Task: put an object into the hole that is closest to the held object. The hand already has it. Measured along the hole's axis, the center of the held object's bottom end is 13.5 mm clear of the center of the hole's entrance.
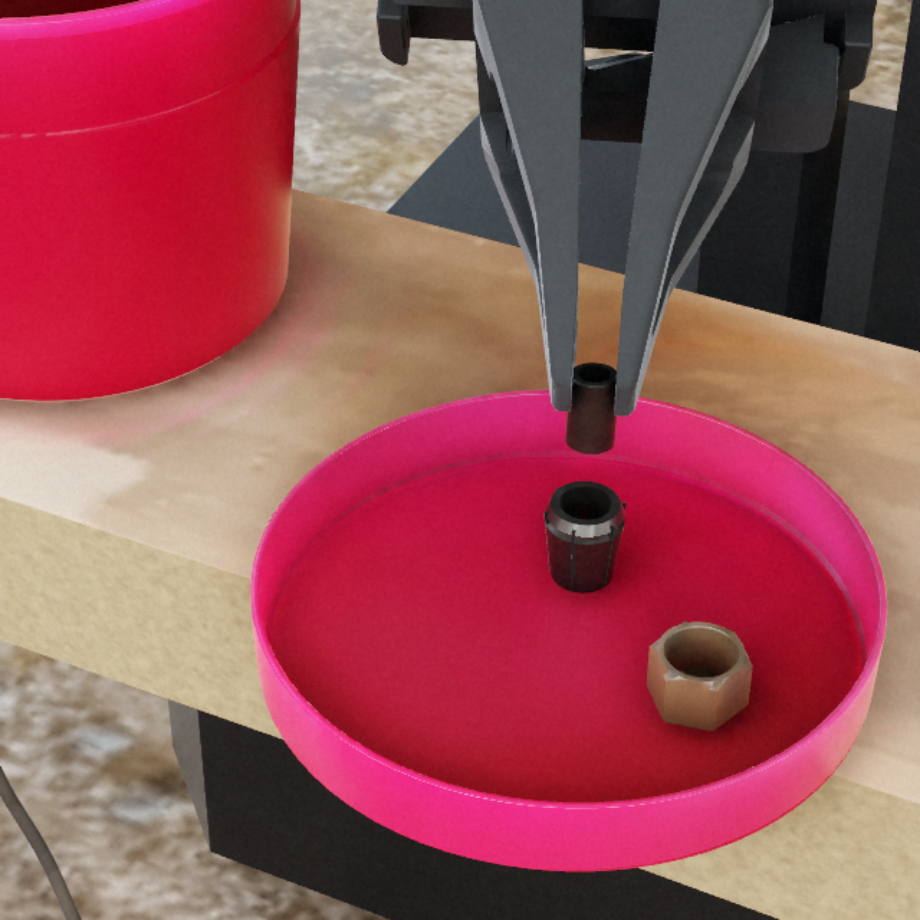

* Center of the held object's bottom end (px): (589, 442)
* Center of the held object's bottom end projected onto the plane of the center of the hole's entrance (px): (586, 497)
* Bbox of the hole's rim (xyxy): [559, 486, 612, 519]
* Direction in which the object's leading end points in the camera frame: [-0.03, 0.85, 0.52]
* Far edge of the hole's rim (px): (586, 486)
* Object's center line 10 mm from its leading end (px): (593, 397)
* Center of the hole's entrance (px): (585, 503)
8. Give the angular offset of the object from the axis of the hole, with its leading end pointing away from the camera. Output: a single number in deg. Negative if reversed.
-6.9
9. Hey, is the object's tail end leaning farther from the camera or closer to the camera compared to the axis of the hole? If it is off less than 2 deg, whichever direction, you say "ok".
Farther
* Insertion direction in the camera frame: [-0.01, 0.79, 0.62]
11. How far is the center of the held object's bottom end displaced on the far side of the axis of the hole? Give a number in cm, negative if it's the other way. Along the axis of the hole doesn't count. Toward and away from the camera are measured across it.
0.17
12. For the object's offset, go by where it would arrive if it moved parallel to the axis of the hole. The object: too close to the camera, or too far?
Too far
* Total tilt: 6.9 deg
